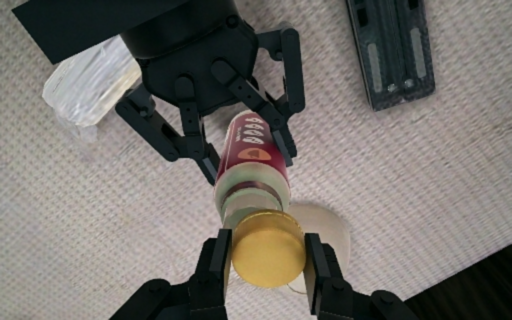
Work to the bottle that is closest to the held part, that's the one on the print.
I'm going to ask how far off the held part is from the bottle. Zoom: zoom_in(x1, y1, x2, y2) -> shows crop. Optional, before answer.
zoom_in(180, 140, 360, 320)
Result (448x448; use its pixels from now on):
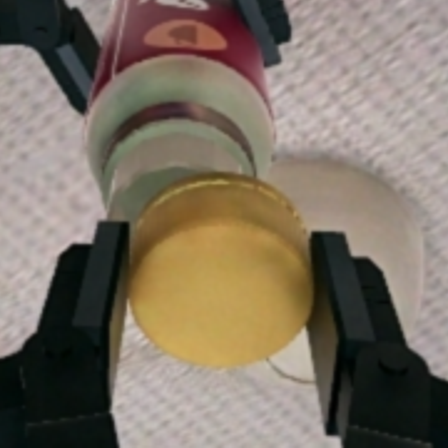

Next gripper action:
Shift the held part 9.7 mm to the left. Then slide it straight on.
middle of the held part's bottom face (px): [220, 246]
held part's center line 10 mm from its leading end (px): [220, 275]
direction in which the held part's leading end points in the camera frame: [0.03, -0.42, 0.91]

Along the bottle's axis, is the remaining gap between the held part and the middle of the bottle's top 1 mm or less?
no
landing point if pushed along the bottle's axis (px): [218, 223]
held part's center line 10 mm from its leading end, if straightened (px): [221, 275]
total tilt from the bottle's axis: 1 deg
